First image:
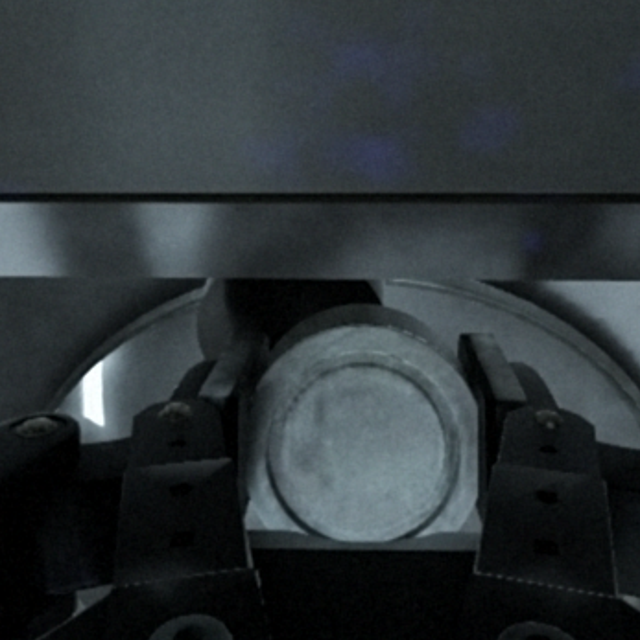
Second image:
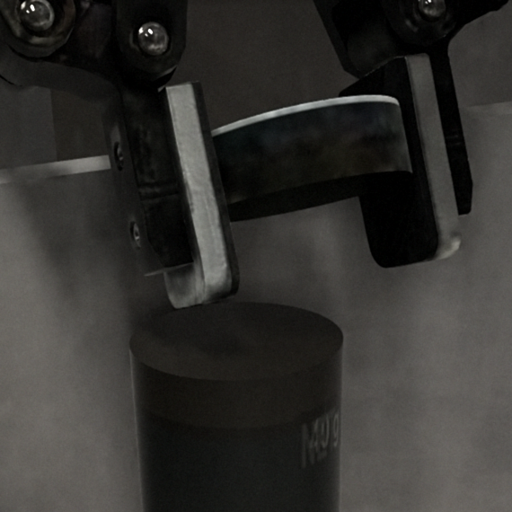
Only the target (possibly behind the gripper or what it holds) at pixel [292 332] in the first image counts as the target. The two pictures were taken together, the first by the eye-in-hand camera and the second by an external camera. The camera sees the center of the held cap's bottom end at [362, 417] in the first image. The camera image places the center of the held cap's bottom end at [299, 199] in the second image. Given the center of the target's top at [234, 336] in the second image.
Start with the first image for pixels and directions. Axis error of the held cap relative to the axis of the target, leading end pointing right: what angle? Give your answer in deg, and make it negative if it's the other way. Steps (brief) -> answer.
Leading end at [362, 417]
10 mm back along its center line: [362, 441]
If it were straight, that would be at [363, 462]
The difference has a component of 1.3 px left
At about 6.0 px/mm, that's 1.3 / 6.0 = 0.2 mm
Its back end leans asin(0.2 / 10) = 1° that way, so its leading end points right
Answer: 1
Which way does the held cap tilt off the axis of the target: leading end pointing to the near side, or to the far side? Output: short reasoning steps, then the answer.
If it were straight, the held cap would be seen about 44° from end-on
It's seen about 22° from end-on
Its back end leans 44 - 22 = 22° to the near side, so its leading end points to the far side
Answer: Far side
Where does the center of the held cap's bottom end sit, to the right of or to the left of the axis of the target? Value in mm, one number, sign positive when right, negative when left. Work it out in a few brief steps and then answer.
Leading end at [362, 417], target at [292, 332]
Gap along the axis ≈ 24.2 mm
Pushed straight on, it lands at [360, 328]
Its miss has a component of 67.6 px right
Scale that way ≈ 4.79 px/mm
Offset = 67.6 / 4.79 = 14.1 mm
Answer: 14.1
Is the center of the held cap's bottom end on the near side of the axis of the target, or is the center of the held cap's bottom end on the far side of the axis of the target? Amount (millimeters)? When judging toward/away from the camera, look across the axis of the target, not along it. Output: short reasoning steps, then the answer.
The first image: leading end at [362, 417], target at [292, 332]
The second image: leading end at [299, 199], target at [234, 336]
Let g be the gap along the axis, d the offset away from the first image's camera, and s the offset to the right in the first image
s ≈ 14.1 mm
In the first image it looks 13.3 mm out along the axis: 0.63 g + 0.78 d - 0.05 s = 13.3
In the second image it looks 25.0 mm out along the axis: 0.93 g - 0.34 d + 0.13 s = 25.0
Solving: g = 24.3 mm, d = -1.7 mm
Answer: Near side, 1.7 mm
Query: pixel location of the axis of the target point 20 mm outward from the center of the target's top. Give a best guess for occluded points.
[284, 403]
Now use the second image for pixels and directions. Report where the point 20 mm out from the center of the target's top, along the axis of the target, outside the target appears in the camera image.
[231, 234]
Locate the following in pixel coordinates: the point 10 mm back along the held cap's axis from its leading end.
[289, 146]
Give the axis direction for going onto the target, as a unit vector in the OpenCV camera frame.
[0.08, 0.93, 0.37]
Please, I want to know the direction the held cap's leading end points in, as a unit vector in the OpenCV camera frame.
[0.19, 0.98, 0.00]
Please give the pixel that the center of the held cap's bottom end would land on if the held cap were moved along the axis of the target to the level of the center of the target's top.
[299, 322]
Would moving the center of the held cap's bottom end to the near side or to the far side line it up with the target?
Near side
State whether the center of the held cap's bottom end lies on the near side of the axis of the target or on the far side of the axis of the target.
Far side
